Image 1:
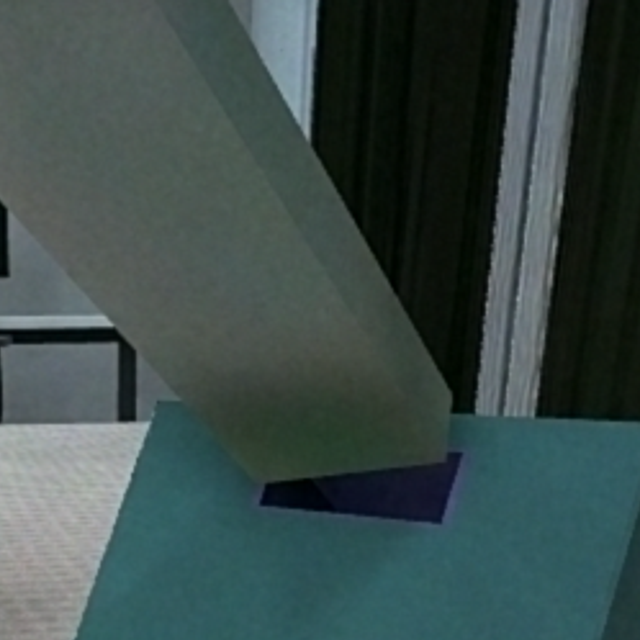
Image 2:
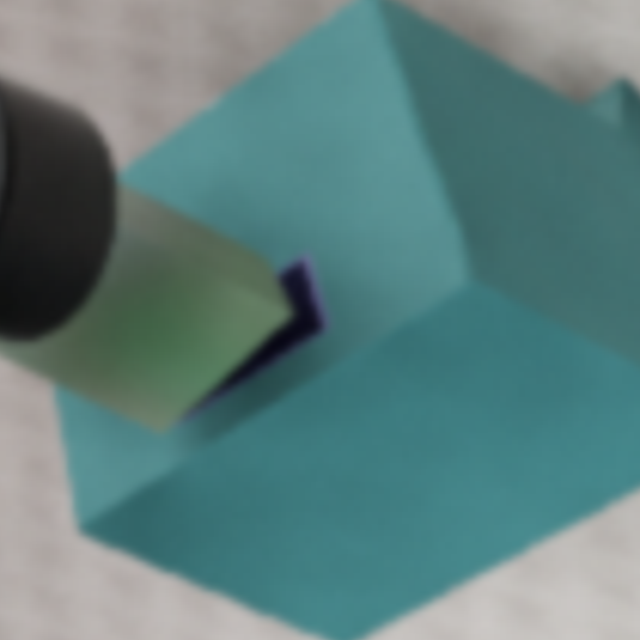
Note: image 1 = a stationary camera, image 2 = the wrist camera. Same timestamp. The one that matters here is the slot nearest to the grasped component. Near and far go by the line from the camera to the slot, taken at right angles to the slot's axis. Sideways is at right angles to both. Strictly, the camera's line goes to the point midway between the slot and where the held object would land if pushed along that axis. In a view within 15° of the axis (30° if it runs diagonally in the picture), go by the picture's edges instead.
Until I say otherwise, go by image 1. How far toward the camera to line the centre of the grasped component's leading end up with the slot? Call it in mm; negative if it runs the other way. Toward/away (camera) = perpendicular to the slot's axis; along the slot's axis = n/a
1.5
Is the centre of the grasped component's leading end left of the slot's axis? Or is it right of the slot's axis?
right
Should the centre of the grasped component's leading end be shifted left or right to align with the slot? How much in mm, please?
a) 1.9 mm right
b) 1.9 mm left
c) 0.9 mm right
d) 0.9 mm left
b
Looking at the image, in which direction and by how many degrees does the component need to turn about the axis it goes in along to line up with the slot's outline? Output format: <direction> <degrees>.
clockwise 11
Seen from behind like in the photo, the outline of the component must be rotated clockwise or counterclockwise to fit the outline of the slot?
clockwise
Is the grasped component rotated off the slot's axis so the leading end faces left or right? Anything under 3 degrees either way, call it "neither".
neither
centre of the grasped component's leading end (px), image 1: [351, 441]
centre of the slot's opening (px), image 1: [356, 479]
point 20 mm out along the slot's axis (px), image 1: [290, 389]
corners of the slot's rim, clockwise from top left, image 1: [280, 440], [463, 451], [440, 524], [258, 505]
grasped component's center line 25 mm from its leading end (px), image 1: [259, 315]
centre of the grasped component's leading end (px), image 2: [215, 347]
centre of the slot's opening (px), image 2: [241, 340]
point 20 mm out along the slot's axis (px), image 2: [107, 275]
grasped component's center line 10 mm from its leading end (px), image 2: [149, 313]
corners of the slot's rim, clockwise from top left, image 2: [164, 351], [303, 259], [322, 328], [179, 420]
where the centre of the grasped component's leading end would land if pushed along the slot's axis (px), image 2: [245, 361]
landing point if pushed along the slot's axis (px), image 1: [364, 460]
